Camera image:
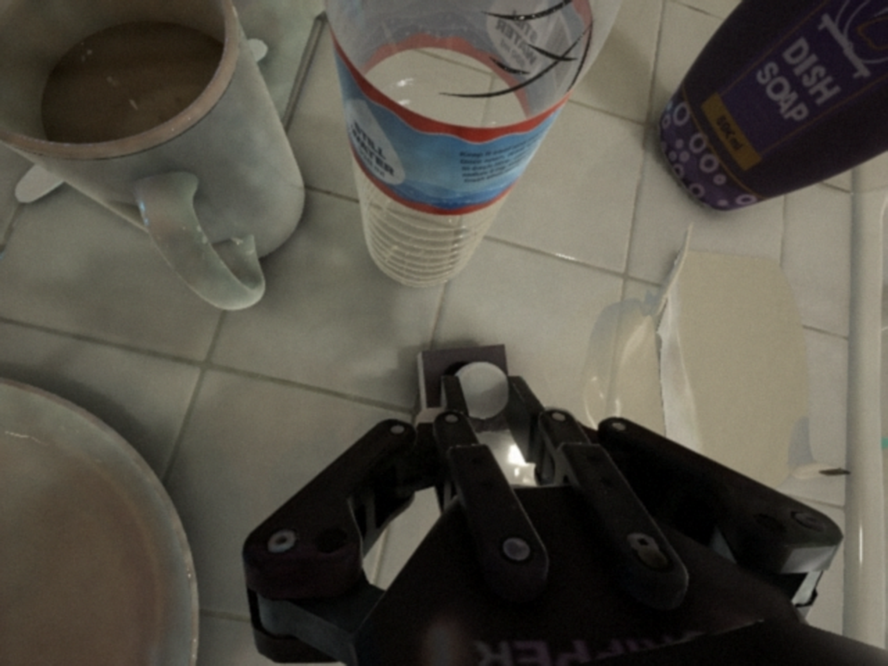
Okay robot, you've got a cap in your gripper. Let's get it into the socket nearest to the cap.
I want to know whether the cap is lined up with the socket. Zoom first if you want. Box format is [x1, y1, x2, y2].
[400, 310, 540, 450]
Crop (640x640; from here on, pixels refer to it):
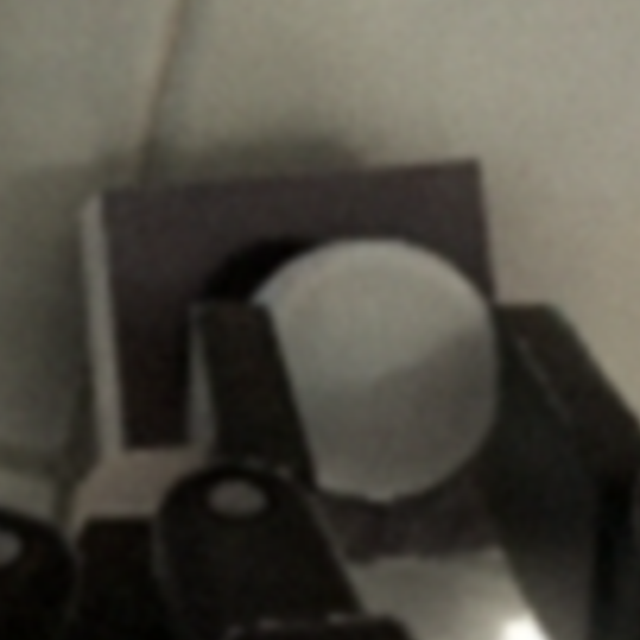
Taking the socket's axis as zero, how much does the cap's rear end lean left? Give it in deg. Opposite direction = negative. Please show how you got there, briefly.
Leading end at (355, 366)
10 mm back along its center line: (375, 367)
If it were straight, that would be at (378, 366)
The difference has a component of 3.2 px left
At about 9.81 px/mm, that's 3.2 / 9.81 = 0.3 mm
Its rear end leans asin(0.3 / 10) = 2° that way, so its leading end points right
Answer: 2
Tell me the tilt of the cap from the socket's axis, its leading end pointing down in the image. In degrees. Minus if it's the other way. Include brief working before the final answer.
Leading end at (355, 366)
10 mm back along its center line: (375, 367)
If it were straight, that would be at (378, 366)
The difference has a component of 0.6 px down in the image
At about 10.18 px/mm, that's 0.6 / 10.18 = 0.1 mm
Its rear end leans asin(0.1 / 10) = 1° that way, so its leading end points up in the image
Answer: -1
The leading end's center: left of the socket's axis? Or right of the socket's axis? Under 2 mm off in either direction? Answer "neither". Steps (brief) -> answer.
Leading end at (355, 366), socket at (304, 359)
Gap along the axis ≈ 2.5 mm
Pushed straight in, it lands at (349, 366)
Its miss has a component of 45.8 px right
Scale that way ≈ 9.19 px/mm
Offset = 45.8 / 9.19 = 5.0 mm
Answer: right
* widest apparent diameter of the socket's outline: 257 px
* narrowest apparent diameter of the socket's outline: 247 px
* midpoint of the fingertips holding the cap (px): (364, 394)
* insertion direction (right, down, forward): [-0.14, 0.15, 0.98]
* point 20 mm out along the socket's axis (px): (346, 359)
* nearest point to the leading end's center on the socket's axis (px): (308, 359)
